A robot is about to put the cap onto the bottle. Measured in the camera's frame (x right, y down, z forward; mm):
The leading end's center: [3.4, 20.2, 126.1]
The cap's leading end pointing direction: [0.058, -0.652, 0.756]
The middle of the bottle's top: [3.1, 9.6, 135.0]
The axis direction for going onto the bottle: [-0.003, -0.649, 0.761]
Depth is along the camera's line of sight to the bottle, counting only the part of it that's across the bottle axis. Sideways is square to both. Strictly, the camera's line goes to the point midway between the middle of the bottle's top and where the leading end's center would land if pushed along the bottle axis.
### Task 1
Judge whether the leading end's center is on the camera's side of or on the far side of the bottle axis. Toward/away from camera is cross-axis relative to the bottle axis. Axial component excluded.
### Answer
Far side
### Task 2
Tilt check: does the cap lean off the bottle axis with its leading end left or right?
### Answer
Right
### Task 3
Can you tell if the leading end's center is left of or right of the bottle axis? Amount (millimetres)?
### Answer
Right, 0.2 mm
